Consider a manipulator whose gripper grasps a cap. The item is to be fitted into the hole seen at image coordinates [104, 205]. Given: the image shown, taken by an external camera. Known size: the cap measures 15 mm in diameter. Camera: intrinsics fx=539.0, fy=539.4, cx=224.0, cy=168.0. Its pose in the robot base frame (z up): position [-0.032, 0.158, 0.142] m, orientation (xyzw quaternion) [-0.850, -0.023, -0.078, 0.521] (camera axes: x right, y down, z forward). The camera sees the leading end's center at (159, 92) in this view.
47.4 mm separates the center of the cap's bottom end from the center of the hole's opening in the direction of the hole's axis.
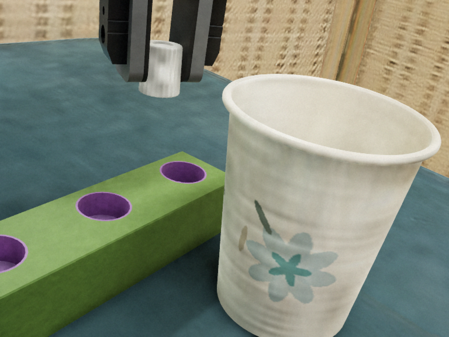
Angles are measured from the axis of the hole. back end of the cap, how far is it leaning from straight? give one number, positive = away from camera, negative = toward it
+4.0°

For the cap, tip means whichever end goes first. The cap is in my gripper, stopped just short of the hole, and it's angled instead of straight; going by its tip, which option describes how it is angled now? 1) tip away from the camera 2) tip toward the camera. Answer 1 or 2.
2

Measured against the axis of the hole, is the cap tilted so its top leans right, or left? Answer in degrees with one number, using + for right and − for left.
-1.1

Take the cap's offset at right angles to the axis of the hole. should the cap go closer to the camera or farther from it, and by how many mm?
closer to the camera, 6 mm

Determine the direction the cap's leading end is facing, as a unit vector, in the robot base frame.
[0.02, -0.07, -1.00]

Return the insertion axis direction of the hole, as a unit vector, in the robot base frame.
[0.00, 0.00, -1.00]

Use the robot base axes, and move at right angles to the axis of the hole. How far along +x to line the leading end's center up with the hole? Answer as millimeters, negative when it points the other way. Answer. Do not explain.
-16
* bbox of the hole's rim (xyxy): [77, 192, 129, 219]
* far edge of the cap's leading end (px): (158, 86)
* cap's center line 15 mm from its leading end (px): (162, 51)
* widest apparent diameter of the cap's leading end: 41 px
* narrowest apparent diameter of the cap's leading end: 11 px
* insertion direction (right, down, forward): [-0.16, 0.88, 0.45]
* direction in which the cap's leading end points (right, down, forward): [-0.13, 0.91, 0.39]
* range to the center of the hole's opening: 21.9 cm
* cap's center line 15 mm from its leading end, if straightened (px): (163, 52)
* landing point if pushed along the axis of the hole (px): (147, 201)
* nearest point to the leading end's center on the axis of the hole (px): (111, 92)
